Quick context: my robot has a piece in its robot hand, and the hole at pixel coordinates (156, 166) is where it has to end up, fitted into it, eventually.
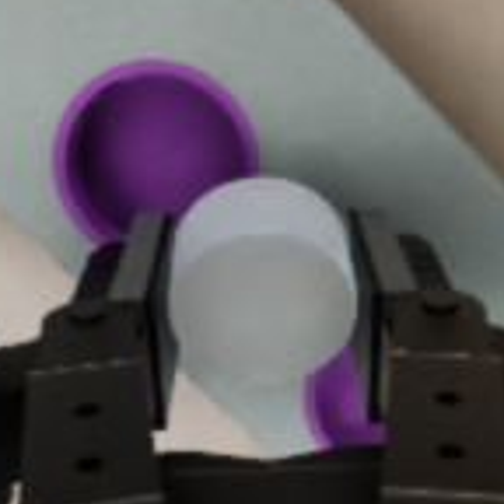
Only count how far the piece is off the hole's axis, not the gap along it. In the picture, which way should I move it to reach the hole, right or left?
left

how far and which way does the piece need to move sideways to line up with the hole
18.6 mm left

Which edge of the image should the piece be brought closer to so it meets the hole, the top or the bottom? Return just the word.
top

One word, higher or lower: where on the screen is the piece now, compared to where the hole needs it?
lower

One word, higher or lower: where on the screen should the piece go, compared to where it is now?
higher

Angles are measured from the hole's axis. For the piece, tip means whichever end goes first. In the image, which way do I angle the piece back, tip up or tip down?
Tip down
